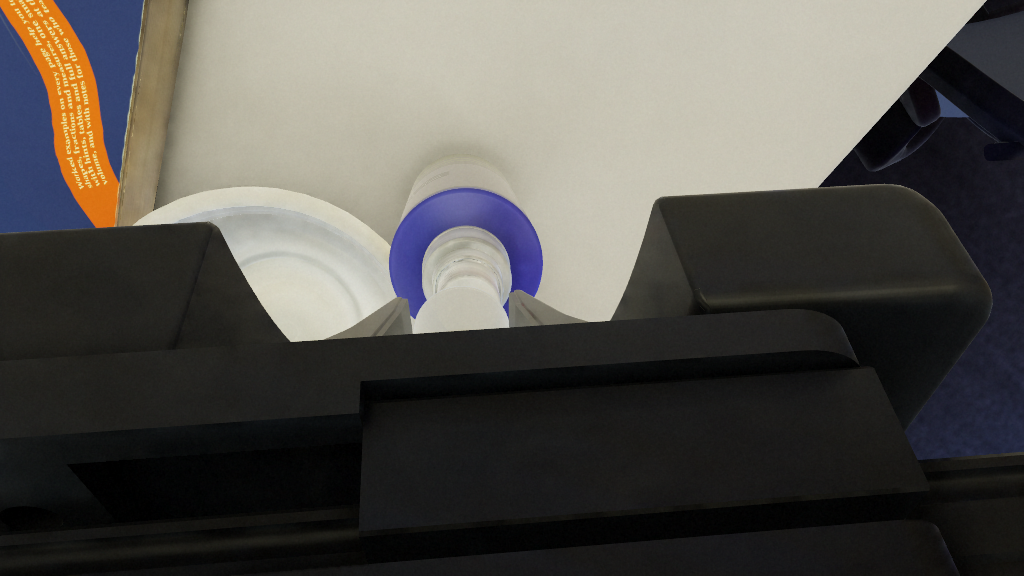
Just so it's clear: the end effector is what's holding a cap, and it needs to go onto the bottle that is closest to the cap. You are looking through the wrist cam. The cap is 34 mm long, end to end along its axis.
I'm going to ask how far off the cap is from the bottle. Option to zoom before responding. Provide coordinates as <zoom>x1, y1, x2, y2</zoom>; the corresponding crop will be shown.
<zoom>350, 210, 540, 400</zoom>
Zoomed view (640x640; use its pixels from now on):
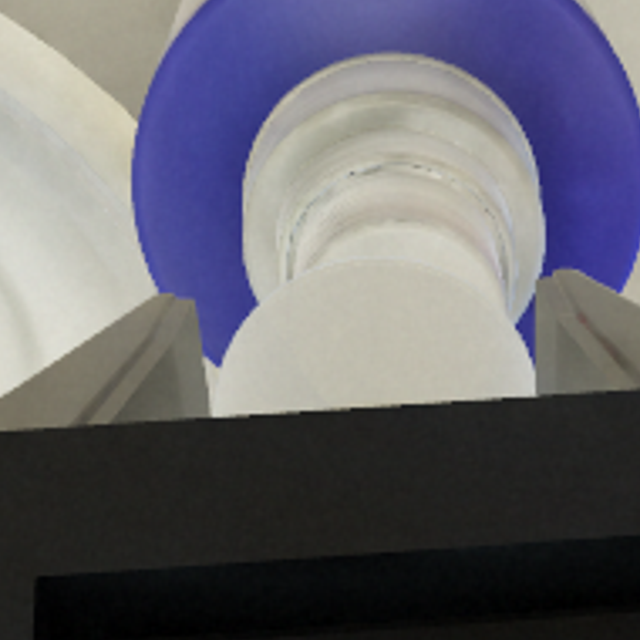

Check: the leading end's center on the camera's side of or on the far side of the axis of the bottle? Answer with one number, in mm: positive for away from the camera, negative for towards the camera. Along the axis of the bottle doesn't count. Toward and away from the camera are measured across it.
-2.0

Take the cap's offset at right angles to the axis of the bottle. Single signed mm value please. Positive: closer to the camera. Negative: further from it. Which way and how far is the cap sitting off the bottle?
2.0

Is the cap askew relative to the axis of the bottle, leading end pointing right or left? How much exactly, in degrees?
Right, 0.6 degrees

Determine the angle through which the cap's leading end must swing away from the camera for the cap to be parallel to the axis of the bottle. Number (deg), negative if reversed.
-0.2
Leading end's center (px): x=377, y=412
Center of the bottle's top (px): x=400, y=328
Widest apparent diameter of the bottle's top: 220 px
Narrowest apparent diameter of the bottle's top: 210 px
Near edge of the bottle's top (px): x=392, y=221

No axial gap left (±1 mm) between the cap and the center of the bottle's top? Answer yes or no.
No
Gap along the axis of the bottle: 27.7 mm
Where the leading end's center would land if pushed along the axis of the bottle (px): x=371, y=306
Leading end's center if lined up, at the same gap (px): x=410, y=437
